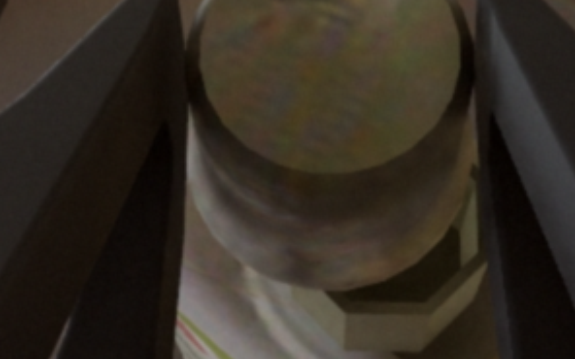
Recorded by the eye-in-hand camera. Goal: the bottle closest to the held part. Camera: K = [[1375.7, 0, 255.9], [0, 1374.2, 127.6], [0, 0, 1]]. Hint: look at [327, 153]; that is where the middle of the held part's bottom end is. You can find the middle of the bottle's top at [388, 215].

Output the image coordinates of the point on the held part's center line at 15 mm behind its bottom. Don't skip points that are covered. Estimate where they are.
[328, 99]
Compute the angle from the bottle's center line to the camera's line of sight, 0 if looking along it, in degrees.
17
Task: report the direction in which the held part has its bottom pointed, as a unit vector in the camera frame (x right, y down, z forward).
[0.04, 0.36, 0.93]
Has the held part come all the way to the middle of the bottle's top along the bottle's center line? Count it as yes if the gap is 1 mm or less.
No
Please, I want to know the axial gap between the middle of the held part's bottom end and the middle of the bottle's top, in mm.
12.7
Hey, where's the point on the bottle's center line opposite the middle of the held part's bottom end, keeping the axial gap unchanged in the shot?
[392, 180]
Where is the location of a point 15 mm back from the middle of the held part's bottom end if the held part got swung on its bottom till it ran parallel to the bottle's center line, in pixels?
[326, 101]
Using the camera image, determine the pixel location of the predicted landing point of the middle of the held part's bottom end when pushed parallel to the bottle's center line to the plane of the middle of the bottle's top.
[328, 189]
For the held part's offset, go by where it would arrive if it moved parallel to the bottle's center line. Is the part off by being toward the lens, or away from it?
Away from the lens, 2.6 mm.
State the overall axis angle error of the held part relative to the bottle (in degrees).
1
